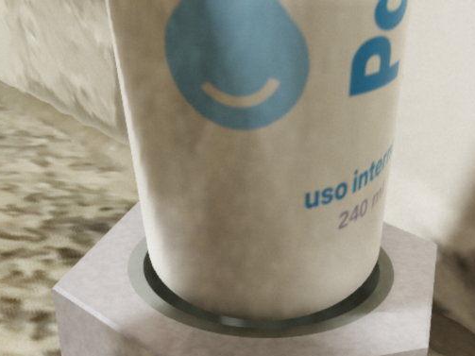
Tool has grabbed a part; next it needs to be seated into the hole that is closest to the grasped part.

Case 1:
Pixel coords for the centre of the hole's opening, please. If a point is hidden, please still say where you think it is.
(264,261)
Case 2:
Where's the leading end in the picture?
(266,234)
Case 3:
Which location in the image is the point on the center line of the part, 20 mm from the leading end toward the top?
(264,155)
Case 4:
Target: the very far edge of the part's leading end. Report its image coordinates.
(267,166)
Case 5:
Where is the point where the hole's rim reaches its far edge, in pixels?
(266,211)
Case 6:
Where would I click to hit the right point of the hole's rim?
(379,266)
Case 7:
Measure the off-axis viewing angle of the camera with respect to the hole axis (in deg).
60.5
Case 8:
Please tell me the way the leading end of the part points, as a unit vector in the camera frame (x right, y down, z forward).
[-0.08, 0.71, 0.70]
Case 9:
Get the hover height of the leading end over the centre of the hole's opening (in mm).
7
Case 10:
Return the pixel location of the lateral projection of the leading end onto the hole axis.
(265,234)
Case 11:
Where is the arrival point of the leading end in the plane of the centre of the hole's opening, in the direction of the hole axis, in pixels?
(265,262)
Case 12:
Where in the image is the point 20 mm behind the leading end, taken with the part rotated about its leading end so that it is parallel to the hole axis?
(269,142)
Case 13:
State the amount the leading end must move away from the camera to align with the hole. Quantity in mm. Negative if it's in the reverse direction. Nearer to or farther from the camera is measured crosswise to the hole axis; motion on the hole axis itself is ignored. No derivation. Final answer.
0
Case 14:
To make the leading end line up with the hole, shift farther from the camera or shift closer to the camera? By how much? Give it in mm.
0 mm
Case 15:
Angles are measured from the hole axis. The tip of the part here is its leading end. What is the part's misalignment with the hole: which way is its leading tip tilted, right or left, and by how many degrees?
Right, 2.1 degrees
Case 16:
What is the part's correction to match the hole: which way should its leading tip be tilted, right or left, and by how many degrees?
Left, 2.1 degrees
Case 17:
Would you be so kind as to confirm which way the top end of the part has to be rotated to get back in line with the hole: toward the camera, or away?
Away
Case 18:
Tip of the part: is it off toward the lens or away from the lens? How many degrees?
Away from the lens, 14.4°
